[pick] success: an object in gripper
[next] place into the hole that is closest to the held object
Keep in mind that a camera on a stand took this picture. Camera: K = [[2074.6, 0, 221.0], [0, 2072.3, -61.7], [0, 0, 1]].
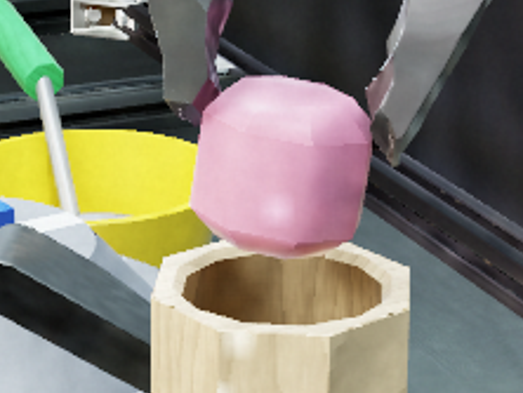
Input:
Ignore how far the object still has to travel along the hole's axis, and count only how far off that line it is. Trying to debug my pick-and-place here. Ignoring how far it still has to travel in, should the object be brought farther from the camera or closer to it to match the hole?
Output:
Farther

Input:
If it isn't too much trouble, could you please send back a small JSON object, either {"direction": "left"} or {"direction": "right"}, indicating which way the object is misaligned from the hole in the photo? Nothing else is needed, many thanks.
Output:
{"direction": "left"}

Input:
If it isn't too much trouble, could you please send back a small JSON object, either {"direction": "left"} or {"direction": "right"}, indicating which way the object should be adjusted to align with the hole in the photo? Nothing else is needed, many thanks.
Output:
{"direction": "right"}

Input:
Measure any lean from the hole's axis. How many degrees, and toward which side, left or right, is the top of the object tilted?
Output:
8 degrees, right

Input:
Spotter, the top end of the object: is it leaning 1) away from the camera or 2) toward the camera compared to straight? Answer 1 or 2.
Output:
1

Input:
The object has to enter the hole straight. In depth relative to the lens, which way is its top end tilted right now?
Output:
Away from the lens

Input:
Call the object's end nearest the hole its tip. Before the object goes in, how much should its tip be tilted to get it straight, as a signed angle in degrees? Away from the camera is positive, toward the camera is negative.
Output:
+3°
